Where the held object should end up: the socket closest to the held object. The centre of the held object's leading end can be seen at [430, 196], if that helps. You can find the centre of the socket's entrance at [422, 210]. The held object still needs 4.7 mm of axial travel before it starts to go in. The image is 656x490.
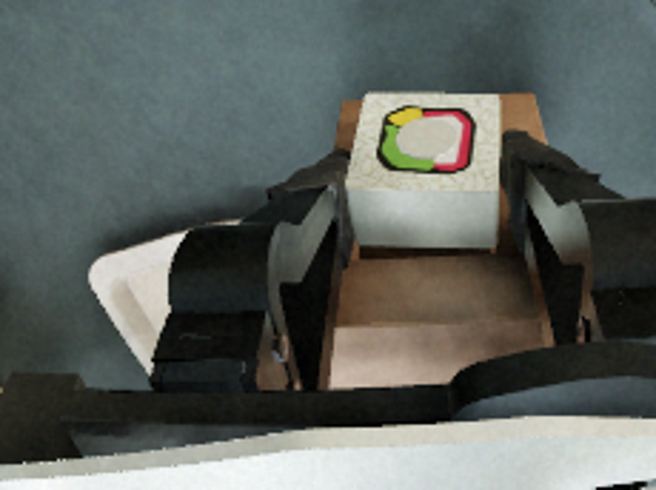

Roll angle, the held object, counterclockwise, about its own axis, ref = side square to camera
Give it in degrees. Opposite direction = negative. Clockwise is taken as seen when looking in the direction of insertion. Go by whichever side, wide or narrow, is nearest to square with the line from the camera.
-7

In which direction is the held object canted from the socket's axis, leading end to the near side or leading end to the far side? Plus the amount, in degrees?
far side, 8°

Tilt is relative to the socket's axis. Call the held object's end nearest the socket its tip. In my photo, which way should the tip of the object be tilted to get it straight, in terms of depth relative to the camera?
Toward the camera

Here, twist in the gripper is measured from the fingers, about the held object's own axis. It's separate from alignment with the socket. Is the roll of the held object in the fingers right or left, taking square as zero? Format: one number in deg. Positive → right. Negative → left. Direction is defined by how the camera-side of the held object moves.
-6

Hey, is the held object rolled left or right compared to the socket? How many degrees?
left, 5°
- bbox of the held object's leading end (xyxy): [354, 150, 497, 250]
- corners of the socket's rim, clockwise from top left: [358, 173], [485, 167], [496, 253], [349, 260]
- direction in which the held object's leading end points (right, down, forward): [-0.01, 0.72, 0.70]
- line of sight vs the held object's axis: 44°
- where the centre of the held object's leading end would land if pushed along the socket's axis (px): [431, 210]
